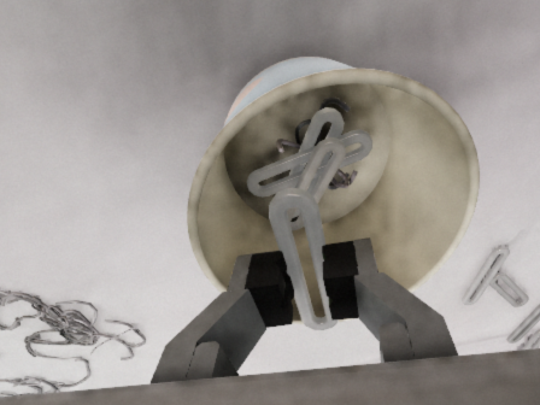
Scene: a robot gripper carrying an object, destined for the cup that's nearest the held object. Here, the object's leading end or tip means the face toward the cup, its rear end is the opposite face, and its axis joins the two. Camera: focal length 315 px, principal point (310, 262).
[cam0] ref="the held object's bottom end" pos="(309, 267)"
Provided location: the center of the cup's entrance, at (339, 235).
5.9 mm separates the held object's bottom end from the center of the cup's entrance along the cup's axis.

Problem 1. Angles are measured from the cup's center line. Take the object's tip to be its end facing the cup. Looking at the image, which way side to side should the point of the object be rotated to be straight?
Left

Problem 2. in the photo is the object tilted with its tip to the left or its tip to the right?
right

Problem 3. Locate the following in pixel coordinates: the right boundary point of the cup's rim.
(472, 194)

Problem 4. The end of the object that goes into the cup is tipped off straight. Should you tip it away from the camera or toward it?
toward

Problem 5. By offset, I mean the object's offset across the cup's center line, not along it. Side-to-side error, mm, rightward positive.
-12.9 mm

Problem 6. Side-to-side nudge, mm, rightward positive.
12.9 mm

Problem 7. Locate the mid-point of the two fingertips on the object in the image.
(307, 259)

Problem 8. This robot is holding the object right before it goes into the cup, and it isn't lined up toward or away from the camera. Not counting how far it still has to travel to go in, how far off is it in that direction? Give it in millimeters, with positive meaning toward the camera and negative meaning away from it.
-4.6 mm

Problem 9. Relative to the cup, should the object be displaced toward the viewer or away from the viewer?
Toward the viewer

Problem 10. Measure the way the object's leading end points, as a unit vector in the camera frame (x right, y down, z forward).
[0.01, -0.66, 0.75]

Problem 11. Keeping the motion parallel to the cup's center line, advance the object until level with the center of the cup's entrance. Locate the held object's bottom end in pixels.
(306, 256)
